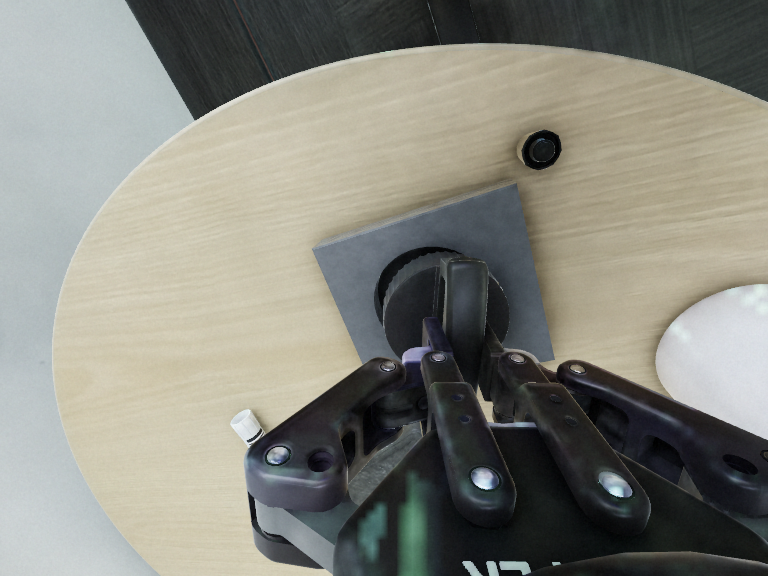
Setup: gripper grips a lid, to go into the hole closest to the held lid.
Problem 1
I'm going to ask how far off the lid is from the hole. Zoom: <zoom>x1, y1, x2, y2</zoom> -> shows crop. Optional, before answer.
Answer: <zoom>360, 200, 590, 430</zoom>
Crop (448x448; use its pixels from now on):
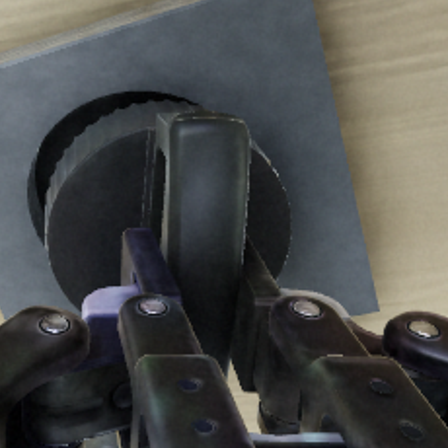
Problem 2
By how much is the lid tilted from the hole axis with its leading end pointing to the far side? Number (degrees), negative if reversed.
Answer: +2
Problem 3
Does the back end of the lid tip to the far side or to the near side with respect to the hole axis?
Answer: near side
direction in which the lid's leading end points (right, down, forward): [0.01, -0.38, 0.93]
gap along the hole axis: 6.4 mm
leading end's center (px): [157, 207]
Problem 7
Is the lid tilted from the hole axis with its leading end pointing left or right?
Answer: left
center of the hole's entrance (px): [140, 201]
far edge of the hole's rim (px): [133, 298]
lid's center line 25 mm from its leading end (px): [170, 246]
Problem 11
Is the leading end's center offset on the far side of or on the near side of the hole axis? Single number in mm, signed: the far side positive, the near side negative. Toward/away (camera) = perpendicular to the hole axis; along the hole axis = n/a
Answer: -1.6
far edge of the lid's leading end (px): [150, 304]
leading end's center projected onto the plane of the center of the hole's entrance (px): [158, 198]
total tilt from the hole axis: 9°
